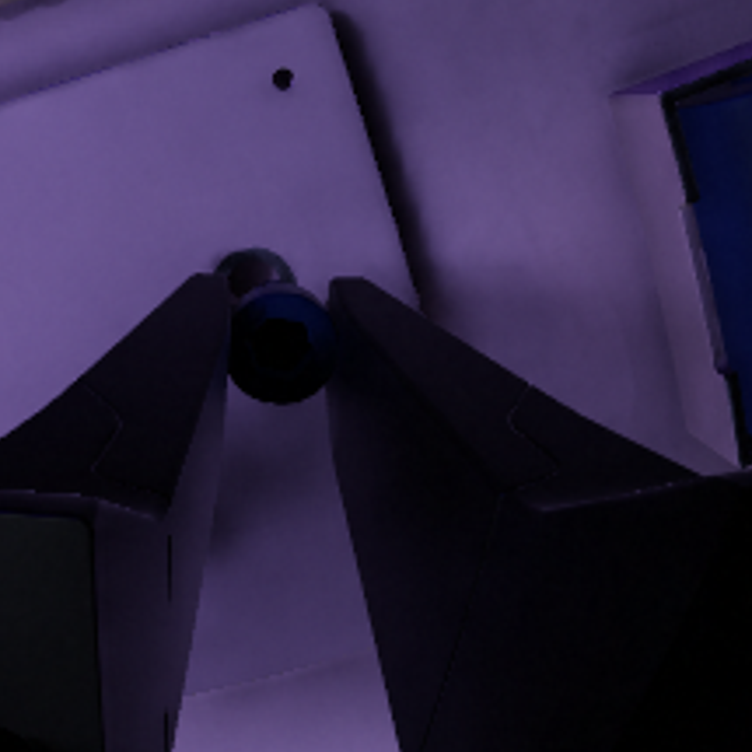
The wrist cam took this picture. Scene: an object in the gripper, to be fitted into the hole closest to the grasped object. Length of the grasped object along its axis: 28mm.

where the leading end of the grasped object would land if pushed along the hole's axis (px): (269, 283)
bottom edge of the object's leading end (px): (274, 338)
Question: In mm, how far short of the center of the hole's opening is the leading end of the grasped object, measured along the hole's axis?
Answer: Unclear when looking along the axis: probably 11 to 27 mm. A side view would help.
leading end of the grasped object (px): (274, 309)
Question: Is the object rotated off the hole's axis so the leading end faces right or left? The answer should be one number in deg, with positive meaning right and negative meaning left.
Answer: +1.3
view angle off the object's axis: 9.0°
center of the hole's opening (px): (253, 287)
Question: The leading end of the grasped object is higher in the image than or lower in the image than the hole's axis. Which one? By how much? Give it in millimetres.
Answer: 0.6 mm higher
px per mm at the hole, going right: 6.4
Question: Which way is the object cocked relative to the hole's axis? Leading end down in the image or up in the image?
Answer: down
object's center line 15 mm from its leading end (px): (277, 328)
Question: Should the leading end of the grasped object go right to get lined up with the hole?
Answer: no
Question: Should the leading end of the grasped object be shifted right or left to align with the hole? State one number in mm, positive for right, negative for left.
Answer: -2.5
